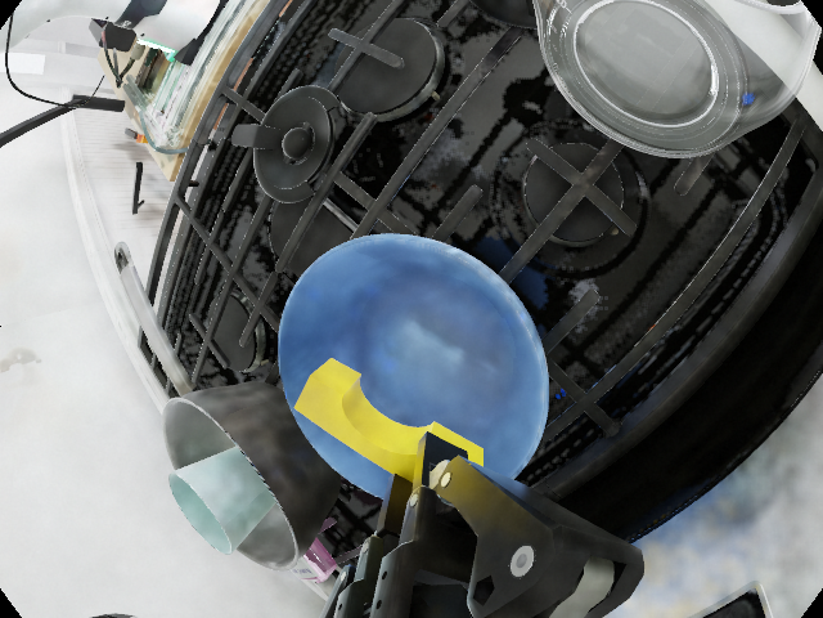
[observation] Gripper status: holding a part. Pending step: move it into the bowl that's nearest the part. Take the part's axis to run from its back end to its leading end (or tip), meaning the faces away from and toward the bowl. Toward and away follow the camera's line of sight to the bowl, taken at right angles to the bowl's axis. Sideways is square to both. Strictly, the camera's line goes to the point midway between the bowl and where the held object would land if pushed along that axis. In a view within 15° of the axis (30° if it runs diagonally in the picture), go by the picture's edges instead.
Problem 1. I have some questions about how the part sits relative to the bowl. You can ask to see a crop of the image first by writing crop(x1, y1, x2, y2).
crop(140, 118, 640, 618)
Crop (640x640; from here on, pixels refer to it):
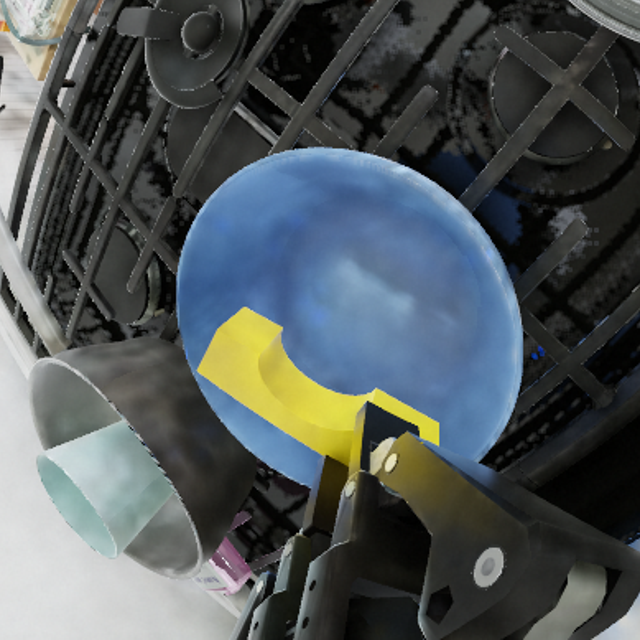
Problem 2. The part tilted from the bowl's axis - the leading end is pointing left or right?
left
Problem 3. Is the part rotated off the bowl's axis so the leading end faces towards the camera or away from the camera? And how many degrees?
away, 8°
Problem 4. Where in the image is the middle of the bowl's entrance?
[319, 350]
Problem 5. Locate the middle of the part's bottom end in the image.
[329, 386]
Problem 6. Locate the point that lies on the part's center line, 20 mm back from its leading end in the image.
[316, 412]
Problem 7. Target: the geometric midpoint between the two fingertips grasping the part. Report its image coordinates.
[366, 443]
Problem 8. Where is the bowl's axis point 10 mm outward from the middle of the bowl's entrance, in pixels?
[308, 359]
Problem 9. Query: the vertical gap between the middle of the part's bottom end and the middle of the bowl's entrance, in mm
14.5 mm
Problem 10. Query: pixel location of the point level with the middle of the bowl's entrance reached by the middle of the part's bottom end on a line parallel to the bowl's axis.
[343, 370]
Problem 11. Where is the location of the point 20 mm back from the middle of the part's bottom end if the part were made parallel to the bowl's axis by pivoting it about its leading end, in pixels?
[305, 411]
